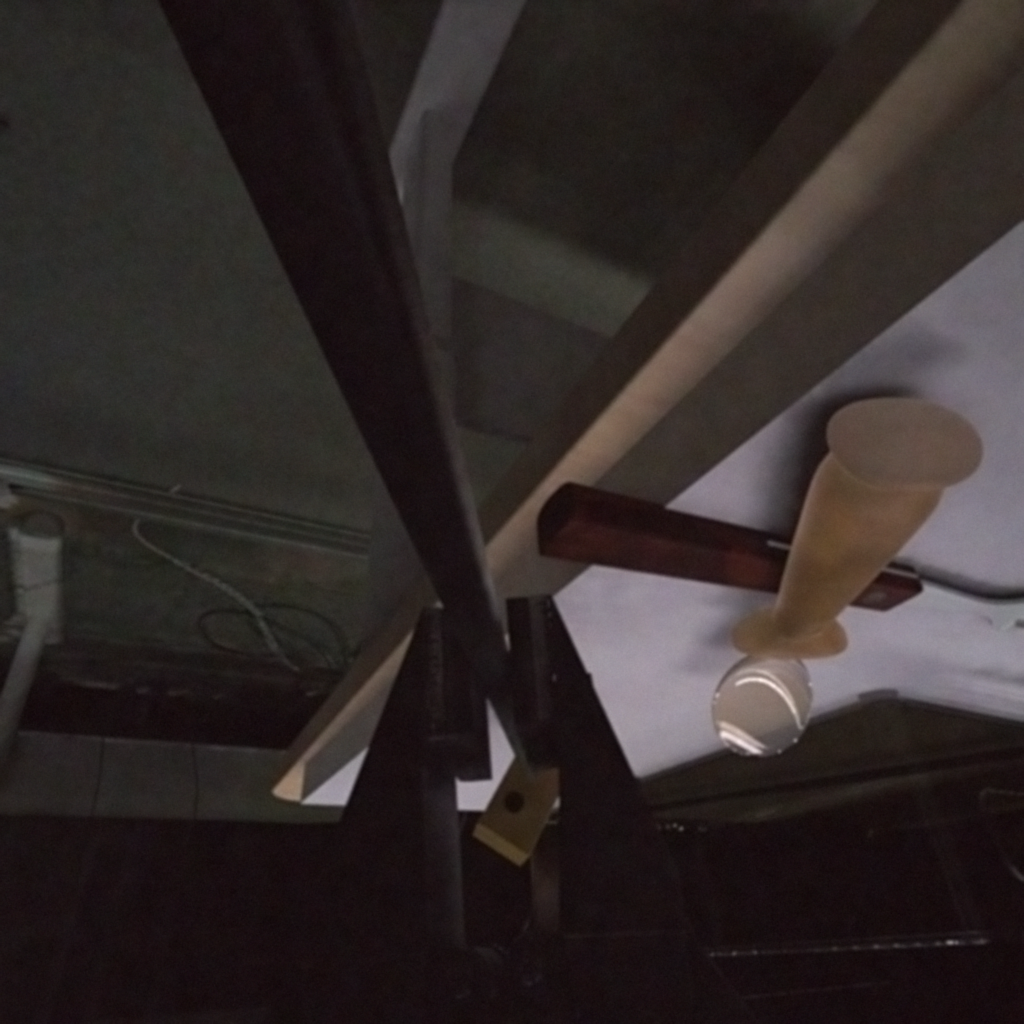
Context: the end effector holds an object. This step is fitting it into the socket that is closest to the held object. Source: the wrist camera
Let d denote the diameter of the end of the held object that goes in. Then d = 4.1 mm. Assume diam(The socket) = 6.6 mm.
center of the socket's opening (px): (514, 801)
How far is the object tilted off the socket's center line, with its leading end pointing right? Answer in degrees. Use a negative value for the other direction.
10.3
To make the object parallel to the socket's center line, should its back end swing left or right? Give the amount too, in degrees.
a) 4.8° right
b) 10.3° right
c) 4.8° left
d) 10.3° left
b
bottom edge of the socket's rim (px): (514, 813)
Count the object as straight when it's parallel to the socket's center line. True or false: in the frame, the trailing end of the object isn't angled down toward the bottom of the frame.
False
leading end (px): (531, 777)
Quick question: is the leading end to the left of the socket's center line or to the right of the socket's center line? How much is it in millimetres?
5.5 mm right
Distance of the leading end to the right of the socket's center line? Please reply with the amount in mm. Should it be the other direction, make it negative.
5.5
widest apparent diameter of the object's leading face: 13 px
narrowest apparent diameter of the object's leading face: 12 px
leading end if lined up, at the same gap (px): (514, 800)
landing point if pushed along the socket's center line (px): (531, 778)
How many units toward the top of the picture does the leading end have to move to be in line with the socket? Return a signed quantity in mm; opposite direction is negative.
-7.2
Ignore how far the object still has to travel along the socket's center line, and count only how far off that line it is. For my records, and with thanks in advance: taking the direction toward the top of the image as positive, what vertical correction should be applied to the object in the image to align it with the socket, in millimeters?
-7.2 mm
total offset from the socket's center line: 9.1 mm
